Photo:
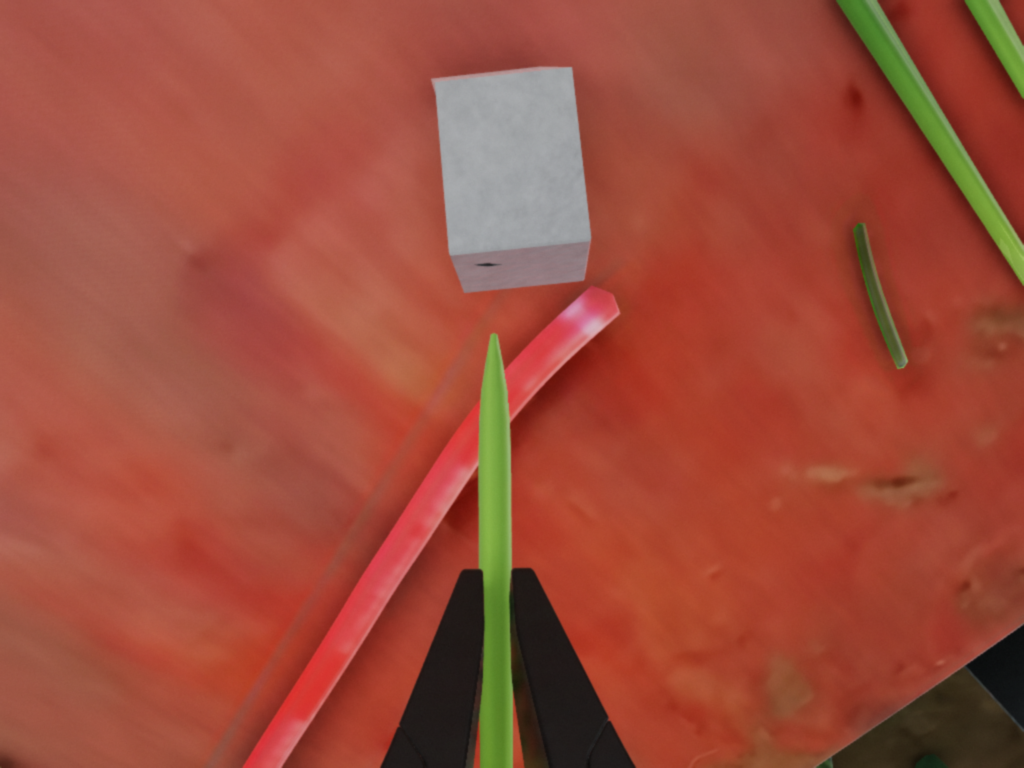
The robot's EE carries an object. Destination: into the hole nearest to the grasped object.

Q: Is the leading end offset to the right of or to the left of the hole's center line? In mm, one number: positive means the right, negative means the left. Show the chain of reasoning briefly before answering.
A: Leading end at (494, 333), hole at (487, 264)
Gap along the axis ≈ 15.7 mm
Pushed straight in, it lands at (487, 261)
Its miss has a component of 0.5 px to the right
Scale that way ≈ 4.69 px/mm
Offset = 0.5 / 4.69 = 0.1 mm
=> 0.1
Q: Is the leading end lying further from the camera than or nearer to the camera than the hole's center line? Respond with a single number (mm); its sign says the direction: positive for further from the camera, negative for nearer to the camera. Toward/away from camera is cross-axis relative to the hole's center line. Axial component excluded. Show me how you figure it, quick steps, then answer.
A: Leading end at (494, 333), hole at (487, 264)
Gap along the axis ≈ 15.7 mm
Pushed straight in, it lands at (487, 261)
Its miss has a component of 3.6 px nearer to the camera
Scale that way ≈ 1.45 px/mm
Offset = 3.6 / 1.45 = 2.5 mm
=> -2.5
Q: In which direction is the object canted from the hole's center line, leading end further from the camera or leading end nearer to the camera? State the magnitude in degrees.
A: 2° further
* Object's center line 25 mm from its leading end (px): (494, 452)
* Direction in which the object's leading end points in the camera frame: [-0.01, -0.98, 0.20]
